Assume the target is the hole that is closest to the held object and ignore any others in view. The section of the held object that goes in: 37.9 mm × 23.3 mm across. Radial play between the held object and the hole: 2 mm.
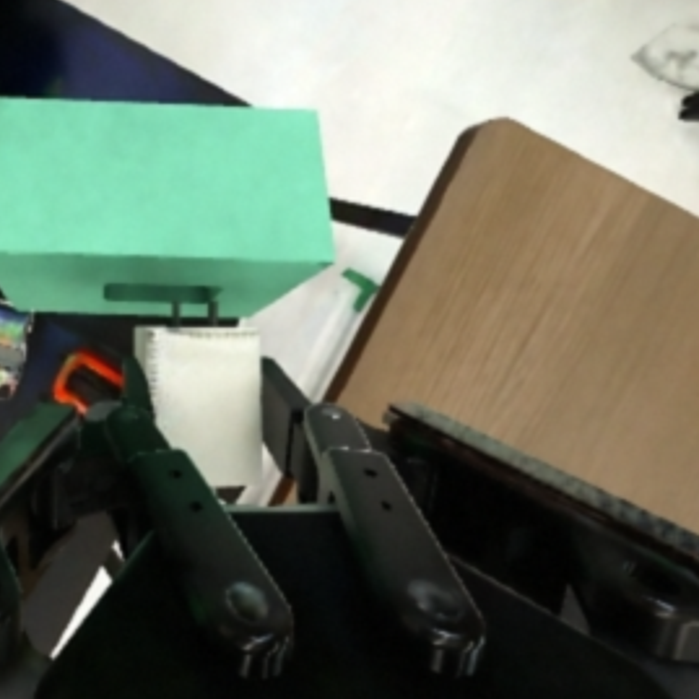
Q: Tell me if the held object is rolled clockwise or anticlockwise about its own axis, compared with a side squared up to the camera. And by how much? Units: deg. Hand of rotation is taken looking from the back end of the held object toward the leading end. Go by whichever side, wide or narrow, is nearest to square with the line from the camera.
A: Clockwise, 18°

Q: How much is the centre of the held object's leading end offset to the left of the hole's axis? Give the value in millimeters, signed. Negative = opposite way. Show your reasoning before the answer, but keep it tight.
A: Leading end at [194, 300], hole at [160, 294]
Gap along the axis ≈ 5.6 mm
Pushed straight in, it lands at [193, 284]
Its miss has a component of 33.9 px to the right
Scale that way ≈ 2.84 px/mm
Offset = 33.9 / 2.84 = 11.9 mm
So: -11.9

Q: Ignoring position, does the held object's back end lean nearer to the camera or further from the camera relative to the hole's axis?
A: Further

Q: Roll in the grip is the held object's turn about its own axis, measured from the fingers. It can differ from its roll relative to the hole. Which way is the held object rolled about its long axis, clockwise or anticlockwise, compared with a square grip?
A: Clockwise
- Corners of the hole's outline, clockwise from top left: [103, 282], [226, 286], [208, 304], [102, 300]
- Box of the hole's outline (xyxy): [102, 282, 226, 304]
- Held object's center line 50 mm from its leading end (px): [196, 455]
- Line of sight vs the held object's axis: 87°
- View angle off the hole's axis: 76°
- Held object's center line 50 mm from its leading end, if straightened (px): [198, 461]
